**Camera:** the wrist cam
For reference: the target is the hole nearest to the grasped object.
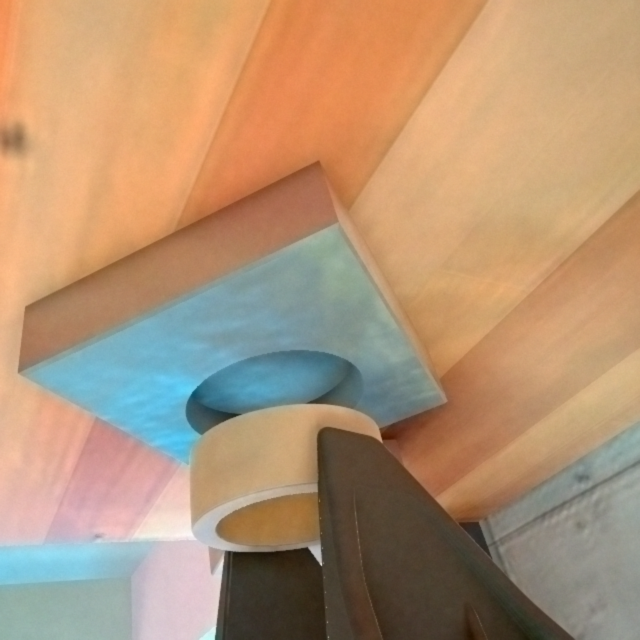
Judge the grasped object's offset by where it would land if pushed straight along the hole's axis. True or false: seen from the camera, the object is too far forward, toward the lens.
True
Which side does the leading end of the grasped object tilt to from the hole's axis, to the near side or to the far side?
Near side
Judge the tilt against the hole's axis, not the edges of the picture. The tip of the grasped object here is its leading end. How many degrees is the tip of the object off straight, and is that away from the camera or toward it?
2°, toward the camera
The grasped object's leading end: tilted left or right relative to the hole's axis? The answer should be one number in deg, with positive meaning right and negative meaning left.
3
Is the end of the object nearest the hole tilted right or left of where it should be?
right
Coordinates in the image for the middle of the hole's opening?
(277, 403)
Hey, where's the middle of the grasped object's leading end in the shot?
(286, 449)
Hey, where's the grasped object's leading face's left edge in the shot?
(191, 463)
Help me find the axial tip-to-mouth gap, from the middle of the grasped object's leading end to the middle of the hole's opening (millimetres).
13.2 mm
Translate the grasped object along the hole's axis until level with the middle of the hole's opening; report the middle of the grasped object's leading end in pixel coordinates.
(276, 395)
